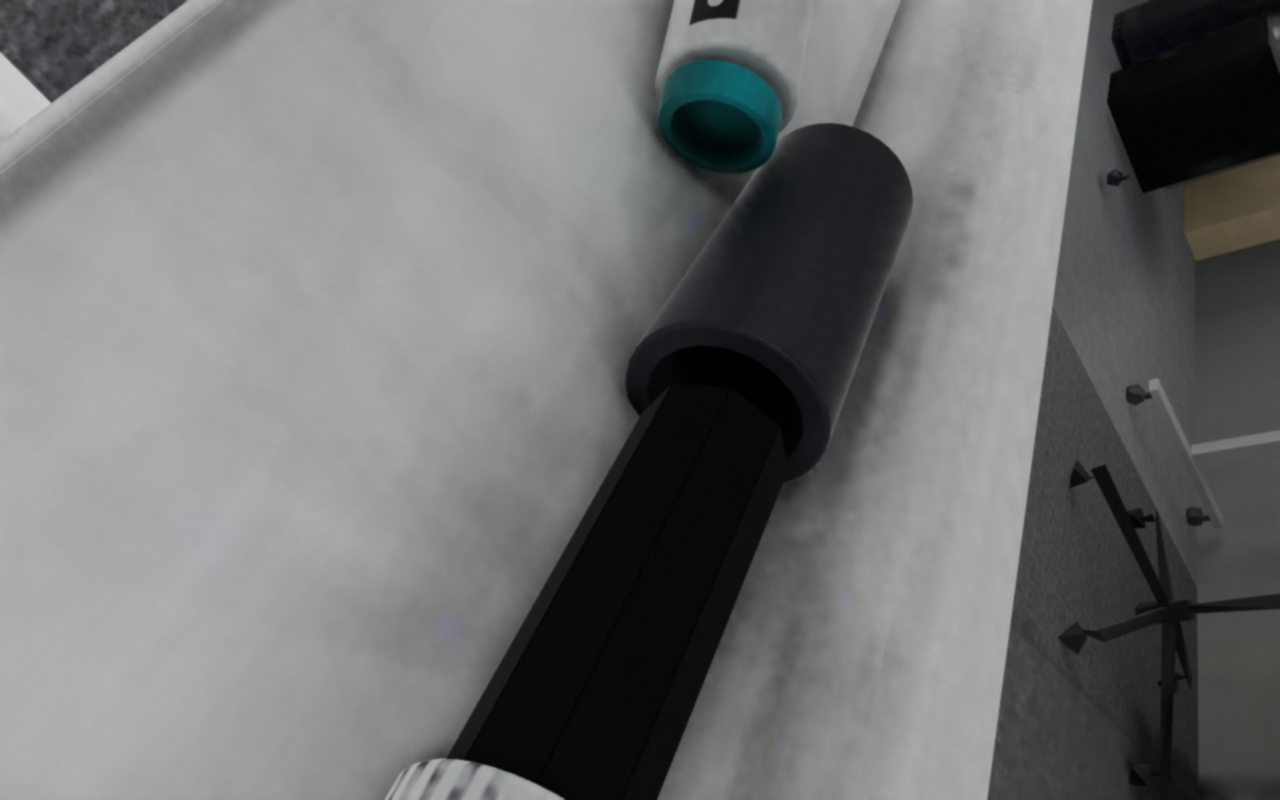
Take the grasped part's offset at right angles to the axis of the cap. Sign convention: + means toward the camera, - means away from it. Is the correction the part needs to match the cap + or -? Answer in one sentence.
The correction is -.

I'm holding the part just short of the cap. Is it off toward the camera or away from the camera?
It's off toward the camera.

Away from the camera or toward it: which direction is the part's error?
Toward the camera.
